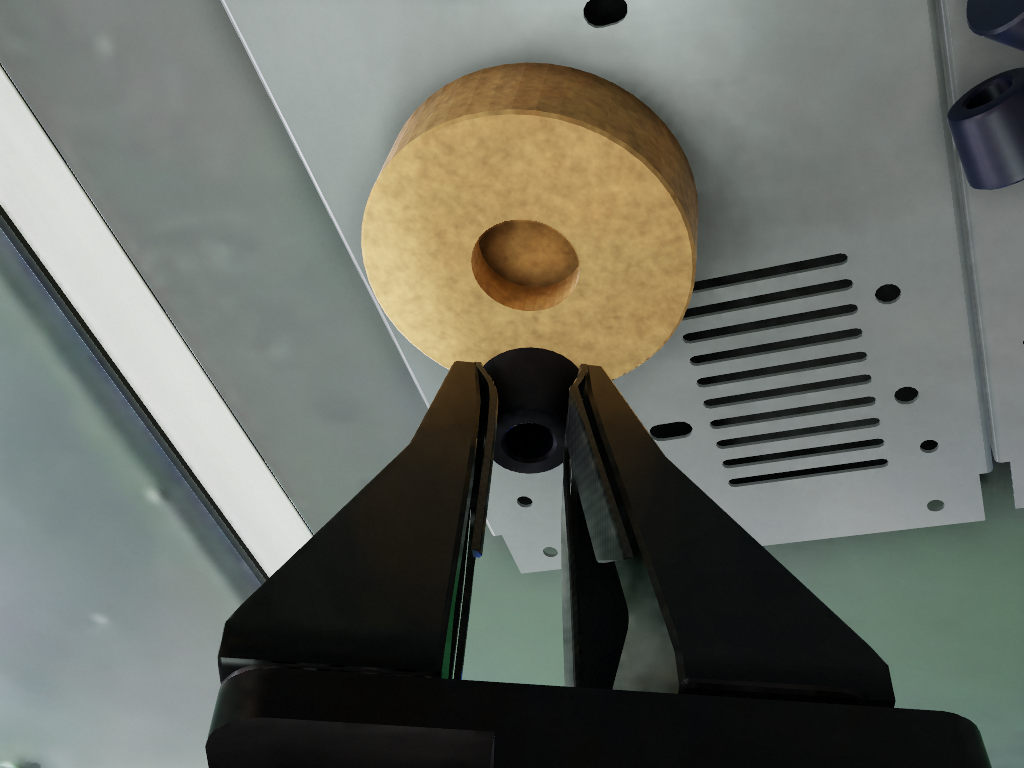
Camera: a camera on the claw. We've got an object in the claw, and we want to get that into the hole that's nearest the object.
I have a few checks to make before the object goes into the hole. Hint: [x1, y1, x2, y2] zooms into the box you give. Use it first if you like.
[380, 120, 760, 500]
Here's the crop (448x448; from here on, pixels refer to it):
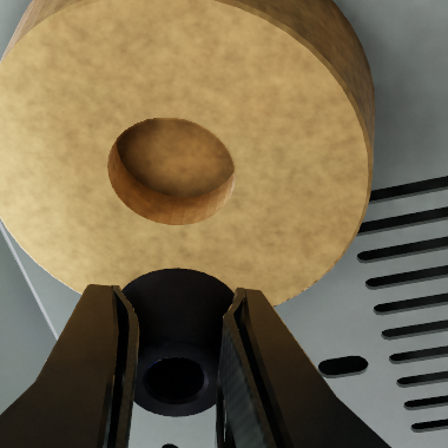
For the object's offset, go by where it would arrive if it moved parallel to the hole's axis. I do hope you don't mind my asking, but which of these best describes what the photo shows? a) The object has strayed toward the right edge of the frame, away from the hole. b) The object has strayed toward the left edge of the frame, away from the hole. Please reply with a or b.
a
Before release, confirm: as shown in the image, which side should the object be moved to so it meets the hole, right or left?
Left
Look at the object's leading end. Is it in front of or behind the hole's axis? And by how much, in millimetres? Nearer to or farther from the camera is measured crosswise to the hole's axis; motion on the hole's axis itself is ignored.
Behind, 4.1 mm
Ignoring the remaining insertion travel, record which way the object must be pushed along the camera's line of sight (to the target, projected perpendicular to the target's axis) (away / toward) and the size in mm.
Toward, 4.1 mm
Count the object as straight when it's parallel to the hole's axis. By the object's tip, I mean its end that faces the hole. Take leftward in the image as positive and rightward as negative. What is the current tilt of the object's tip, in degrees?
7°
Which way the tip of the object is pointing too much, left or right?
It points too much to the left.
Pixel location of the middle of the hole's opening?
(171, 172)
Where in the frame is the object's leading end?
(176, 317)
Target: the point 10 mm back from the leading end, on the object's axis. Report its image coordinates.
(175, 367)
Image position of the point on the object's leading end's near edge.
(189, 266)
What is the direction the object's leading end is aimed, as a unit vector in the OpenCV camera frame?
[0.03, -0.65, 0.76]
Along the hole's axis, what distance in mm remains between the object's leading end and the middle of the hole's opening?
27.6 mm
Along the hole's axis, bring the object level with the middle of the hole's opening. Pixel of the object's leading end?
(201, 202)
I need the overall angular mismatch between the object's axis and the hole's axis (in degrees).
7°
